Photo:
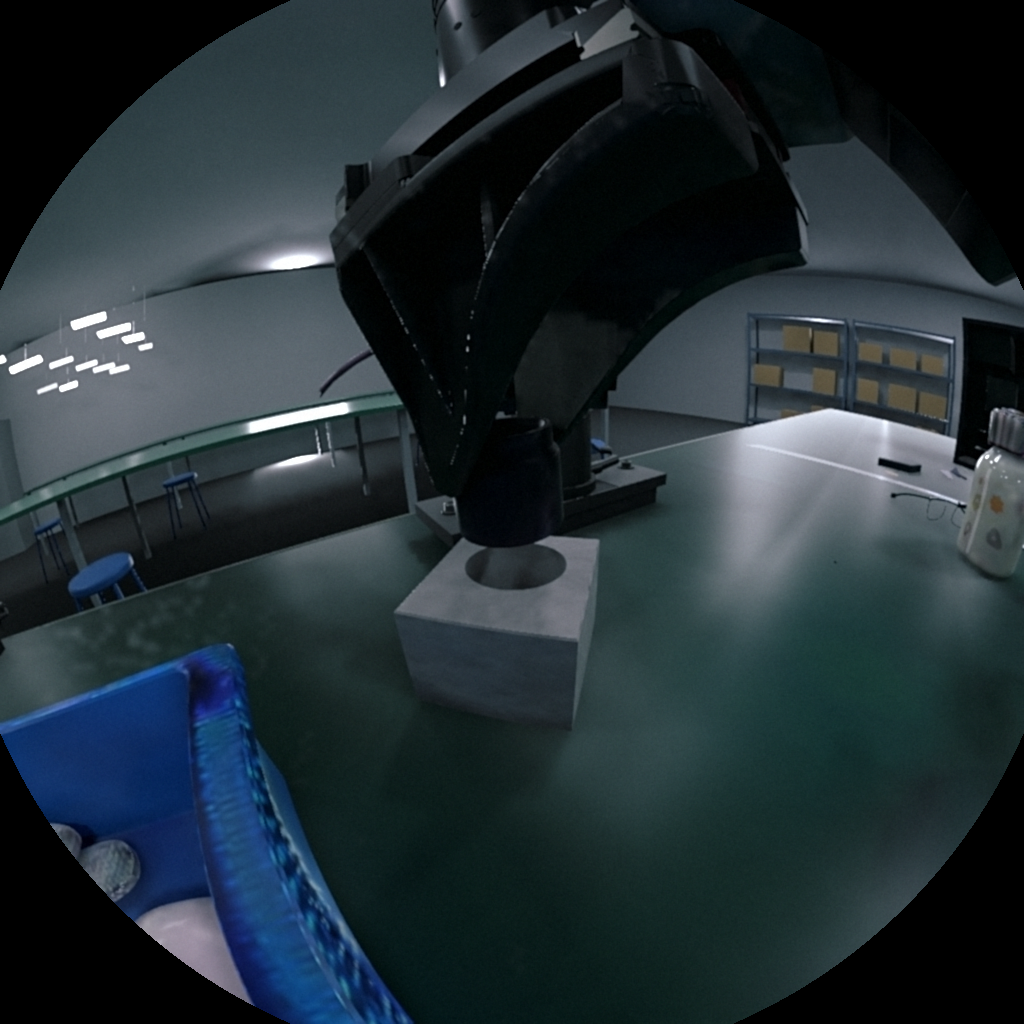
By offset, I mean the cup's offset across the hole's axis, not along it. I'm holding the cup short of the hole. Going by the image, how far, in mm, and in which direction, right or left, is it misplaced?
1 mm, left
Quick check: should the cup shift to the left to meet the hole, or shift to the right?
It should shift to the right.
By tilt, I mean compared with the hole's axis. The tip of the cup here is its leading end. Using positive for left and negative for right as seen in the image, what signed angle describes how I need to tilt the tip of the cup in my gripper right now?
4°
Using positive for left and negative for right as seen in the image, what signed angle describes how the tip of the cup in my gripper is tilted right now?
-4°
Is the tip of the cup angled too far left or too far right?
Too far right
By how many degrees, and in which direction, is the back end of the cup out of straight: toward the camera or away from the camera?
4°, toward the camera
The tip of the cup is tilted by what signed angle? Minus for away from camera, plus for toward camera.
-4°
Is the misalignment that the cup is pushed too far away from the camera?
No
